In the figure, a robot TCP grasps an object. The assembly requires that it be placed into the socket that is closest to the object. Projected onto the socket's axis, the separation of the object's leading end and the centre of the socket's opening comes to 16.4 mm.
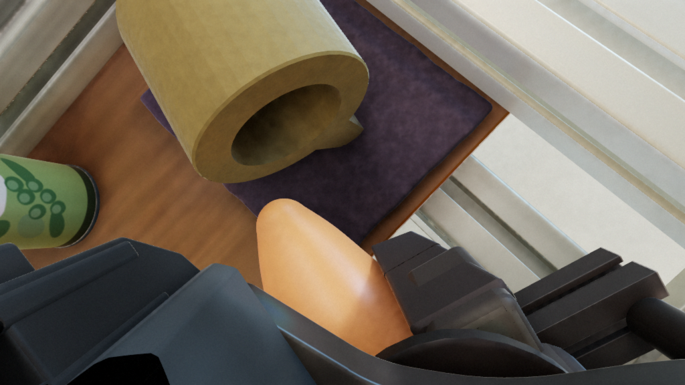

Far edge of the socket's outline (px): [297, 150]
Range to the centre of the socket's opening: 9.9 cm
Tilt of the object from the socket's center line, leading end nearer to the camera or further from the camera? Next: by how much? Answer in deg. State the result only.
1° nearer
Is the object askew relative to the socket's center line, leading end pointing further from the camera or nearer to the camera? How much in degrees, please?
1° nearer
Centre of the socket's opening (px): [289, 128]
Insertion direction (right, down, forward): [-0.54, -0.82, 0.19]
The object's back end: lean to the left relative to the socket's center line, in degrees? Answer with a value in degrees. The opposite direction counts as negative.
-1
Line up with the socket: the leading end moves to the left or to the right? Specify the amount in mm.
15 mm right
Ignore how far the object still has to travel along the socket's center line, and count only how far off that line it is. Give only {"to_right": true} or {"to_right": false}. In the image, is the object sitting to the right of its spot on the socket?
{"to_right": false}
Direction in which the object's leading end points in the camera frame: [-0.55, -0.82, 0.17]
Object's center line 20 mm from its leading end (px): [309, 266]
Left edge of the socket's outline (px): [234, 160]
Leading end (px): [270, 203]
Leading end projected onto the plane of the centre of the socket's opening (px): [241, 154]
